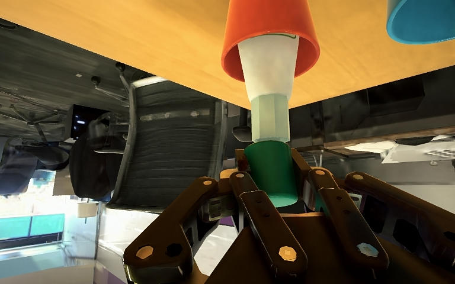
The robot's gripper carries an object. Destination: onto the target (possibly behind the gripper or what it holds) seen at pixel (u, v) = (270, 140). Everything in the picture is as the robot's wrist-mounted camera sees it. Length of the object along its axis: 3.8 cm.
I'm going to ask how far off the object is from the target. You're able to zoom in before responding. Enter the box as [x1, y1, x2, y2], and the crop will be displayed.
[210, 110, 330, 230]
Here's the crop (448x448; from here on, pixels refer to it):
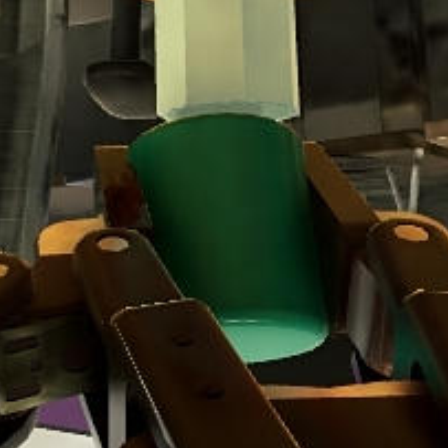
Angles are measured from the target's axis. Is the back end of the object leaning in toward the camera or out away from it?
toward
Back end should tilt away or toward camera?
away
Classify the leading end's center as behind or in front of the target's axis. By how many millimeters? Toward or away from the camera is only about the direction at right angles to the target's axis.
Hard to tell from this view: probably between 13 mm in front and 3 mm in front. I'd look again from closer, or from another side.
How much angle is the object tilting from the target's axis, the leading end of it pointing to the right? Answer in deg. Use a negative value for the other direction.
-4
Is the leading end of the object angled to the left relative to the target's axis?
yes
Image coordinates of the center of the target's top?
(228, 115)
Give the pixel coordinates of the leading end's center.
(211, 150)
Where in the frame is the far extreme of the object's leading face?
(215, 184)
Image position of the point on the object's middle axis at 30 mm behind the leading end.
(227, 300)
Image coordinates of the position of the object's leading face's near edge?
(207, 109)
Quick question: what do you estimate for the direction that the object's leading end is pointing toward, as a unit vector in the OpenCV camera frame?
[-0.01, -0.88, 0.47]
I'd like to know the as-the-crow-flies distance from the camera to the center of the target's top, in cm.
17.4 cm
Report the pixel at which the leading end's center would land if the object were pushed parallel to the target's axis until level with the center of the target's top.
(210, 109)
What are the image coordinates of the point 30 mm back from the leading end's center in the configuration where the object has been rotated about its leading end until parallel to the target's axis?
(217, 306)
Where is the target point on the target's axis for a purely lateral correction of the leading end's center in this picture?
(229, 154)
